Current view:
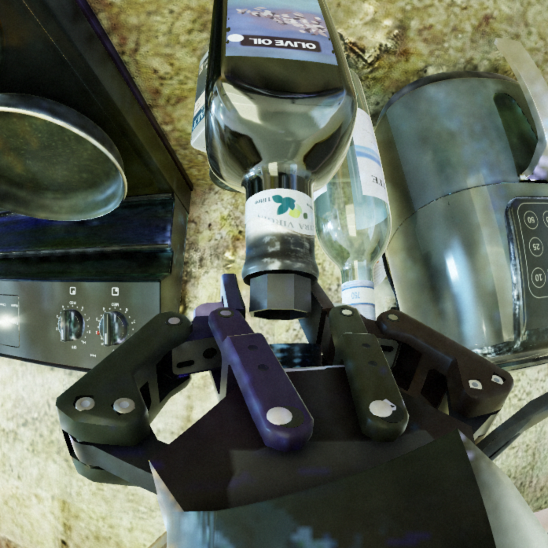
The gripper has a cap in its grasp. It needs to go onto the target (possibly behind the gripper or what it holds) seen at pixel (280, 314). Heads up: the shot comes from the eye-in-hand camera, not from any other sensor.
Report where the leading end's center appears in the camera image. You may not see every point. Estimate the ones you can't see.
[280, 348]
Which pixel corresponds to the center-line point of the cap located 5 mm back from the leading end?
[281, 360]
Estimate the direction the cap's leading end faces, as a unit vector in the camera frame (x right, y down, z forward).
[0.02, -0.93, 0.36]
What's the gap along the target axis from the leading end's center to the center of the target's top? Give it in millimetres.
14 mm
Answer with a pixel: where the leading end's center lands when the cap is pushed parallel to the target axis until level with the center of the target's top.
[281, 312]
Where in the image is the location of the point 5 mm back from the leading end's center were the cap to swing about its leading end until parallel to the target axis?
[280, 360]
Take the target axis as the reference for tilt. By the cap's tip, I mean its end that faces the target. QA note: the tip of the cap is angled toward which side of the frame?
Left
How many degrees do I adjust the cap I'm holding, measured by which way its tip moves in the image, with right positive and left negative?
3°
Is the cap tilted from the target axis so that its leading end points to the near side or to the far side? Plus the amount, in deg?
far side, 1 degree
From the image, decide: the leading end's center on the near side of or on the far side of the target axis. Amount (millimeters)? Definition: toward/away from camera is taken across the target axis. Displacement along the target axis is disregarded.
near side, 5 mm
